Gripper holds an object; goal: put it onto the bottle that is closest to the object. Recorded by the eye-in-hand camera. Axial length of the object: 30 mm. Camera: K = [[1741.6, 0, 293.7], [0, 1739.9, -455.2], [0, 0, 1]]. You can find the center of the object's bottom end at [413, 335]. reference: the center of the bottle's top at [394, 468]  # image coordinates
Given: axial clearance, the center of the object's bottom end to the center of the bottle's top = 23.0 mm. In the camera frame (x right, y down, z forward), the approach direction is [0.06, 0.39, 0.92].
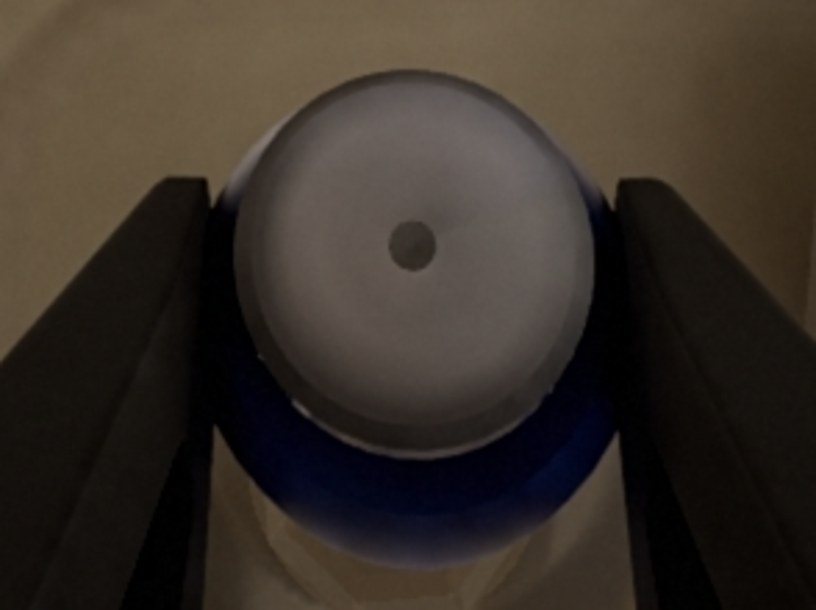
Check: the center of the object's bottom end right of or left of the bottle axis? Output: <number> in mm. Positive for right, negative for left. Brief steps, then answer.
Leading end at [413, 335], bottle at [394, 468]
Gap along the axis ≈ 23.0 mm
Pushed straight on, it lands at [413, 326]
Its miss has a component of 22.3 px right
Scale that way ≈ 13.13 px/mm
Offset = 22.3 / 13.13 = 1.7 mm
Answer: 1.7

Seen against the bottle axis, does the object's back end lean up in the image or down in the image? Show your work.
Leading end at [413, 335]
30 mm back along its center line: [412, 245]
If it were straight, that would be at [413, 354]
The difference has a component of 108.8 px up in the image
At about 21.78 px/mm, that's 108.8 / 21.78 = 5.0 mm
Its back end leans asin(5.0 / 30) = 10° that way, so its leading end points down in the image
Answer: up

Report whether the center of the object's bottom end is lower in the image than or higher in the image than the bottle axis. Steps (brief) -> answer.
Leading end at [413, 335], bottle at [394, 468]
Gap along the axis ≈ 23.0 mm
Pushed straight on, it lands at [413, 326]
Its miss has a component of 142.5 px up in the image
Scale that way ≈ 14.56 px/mm
Offset = 142.5 / 14.56 = 9.8 mm
Answer: higher

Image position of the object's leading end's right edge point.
[617, 336]

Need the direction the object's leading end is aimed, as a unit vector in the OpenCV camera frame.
[0.06, 0.53, 0.84]

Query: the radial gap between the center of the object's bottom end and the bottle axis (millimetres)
9.9 mm
